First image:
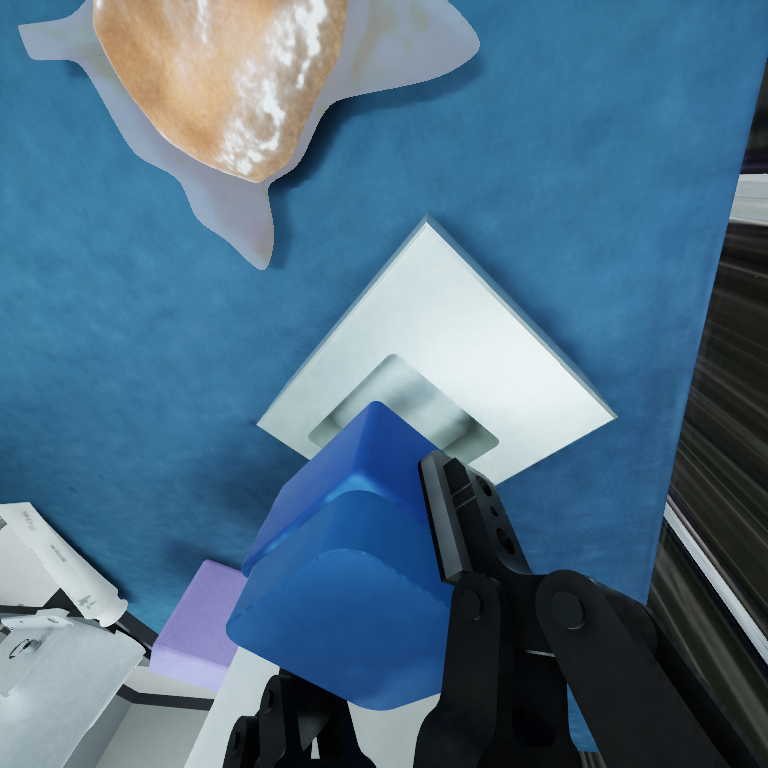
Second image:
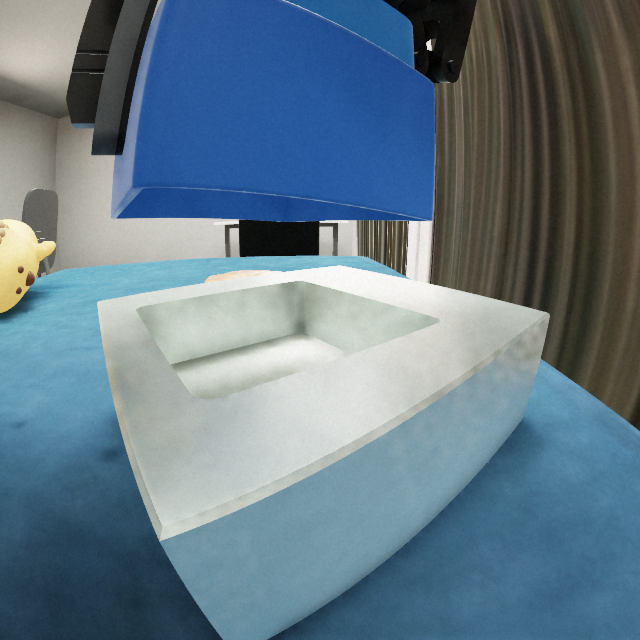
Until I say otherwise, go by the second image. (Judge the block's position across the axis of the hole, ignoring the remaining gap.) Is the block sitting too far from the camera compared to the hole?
No

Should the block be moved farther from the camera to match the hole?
Yes

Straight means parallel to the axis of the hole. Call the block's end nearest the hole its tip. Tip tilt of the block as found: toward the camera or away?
As found, the tip is tilted 4° toward the camera.

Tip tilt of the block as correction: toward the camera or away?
As correction, the tip should be tilted 4° away from the camera.

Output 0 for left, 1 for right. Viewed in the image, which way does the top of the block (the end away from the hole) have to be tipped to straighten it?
0

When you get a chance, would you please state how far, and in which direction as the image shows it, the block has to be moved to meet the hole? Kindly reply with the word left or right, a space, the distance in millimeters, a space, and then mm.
right 5 mm
